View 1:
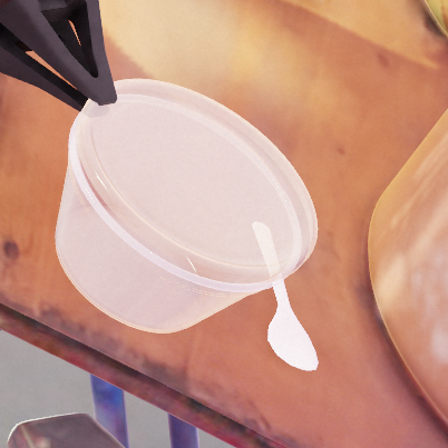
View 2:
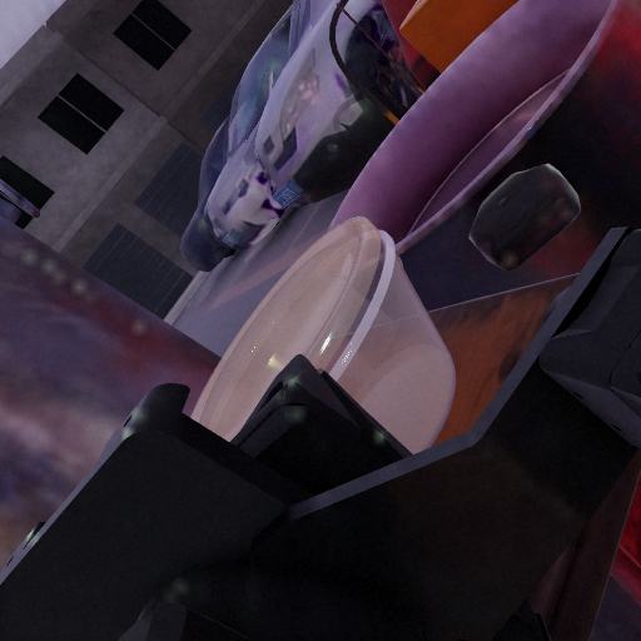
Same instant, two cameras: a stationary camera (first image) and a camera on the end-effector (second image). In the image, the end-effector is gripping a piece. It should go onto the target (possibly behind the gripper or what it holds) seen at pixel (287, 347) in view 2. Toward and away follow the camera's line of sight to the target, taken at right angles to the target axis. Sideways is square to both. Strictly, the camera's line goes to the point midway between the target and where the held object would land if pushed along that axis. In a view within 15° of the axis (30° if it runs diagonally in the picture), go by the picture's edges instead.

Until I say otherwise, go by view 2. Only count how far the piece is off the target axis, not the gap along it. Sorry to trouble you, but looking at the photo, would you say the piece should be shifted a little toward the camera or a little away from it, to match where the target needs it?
toward

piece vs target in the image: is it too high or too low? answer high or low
low
